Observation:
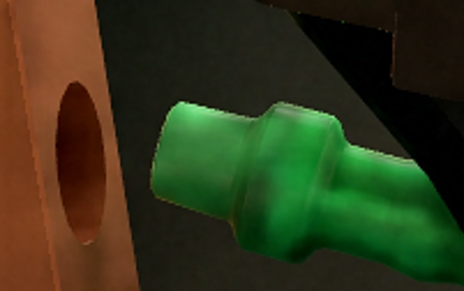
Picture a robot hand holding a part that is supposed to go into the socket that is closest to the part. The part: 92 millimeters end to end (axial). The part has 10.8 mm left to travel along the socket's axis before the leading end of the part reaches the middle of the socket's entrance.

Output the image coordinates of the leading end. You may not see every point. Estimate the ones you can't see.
[163, 148]
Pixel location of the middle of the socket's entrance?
[81, 162]
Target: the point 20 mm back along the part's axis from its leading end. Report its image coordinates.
[317, 189]
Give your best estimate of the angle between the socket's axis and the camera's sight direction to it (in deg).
71
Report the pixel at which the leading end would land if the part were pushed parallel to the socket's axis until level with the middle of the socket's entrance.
[80, 155]
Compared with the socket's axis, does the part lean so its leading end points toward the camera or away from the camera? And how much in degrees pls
7° toward
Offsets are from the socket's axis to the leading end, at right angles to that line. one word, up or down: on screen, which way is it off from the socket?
up
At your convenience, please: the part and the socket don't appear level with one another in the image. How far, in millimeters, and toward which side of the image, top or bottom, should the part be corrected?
Toward the bottom, 0.9 mm
